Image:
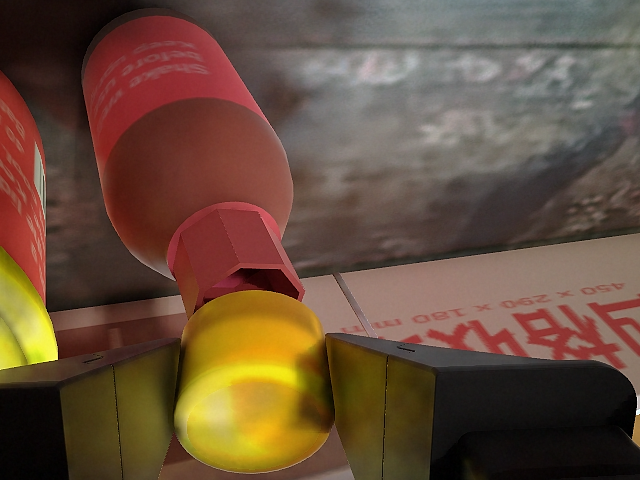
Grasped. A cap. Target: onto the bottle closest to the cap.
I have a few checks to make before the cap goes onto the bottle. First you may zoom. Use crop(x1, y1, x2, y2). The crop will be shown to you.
crop(120, 180, 420, 480)
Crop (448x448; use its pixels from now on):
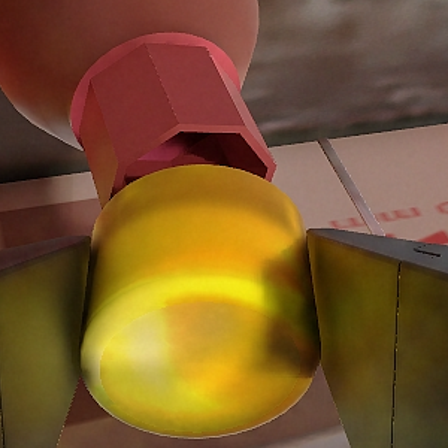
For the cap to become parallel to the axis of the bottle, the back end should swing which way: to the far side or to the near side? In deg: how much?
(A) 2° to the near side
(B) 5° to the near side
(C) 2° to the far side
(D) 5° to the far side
D
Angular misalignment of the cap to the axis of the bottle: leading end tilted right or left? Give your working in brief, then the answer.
Leading end at (200, 237)
20 mm back along its center line: (200, 335)
If it were straight, that would be at (236, 331)
The difference has a component of 34.8 px left
At about 6.98 px/mm, that's 34.8 / 6.98 = 5.0 mm
Its back end leans asin(5.0 / 20) = 14° that way, so its leading end points right
Final answer: right
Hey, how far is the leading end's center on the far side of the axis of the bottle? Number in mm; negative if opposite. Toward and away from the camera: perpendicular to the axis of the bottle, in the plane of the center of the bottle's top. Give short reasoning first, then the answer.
Leading end at (200, 237), bottle at (192, 191)
Gap along the axis ≈ 5.2 mm
Pushed straight on, it lands at (191, 216)
Its miss has a component of 22.9 px to the far side
Scale that way ≈ 4.37 px/mm
Offset = 22.9 / 4.37 = 5.2 mm
Final answer: 5.2
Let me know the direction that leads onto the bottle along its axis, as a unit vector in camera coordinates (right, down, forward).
[-0.34, -0.57, 0.75]
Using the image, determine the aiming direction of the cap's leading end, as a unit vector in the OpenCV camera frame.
[-0.08, -0.58, 0.81]
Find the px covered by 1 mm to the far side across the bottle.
4.5
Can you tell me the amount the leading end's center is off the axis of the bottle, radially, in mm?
5.5
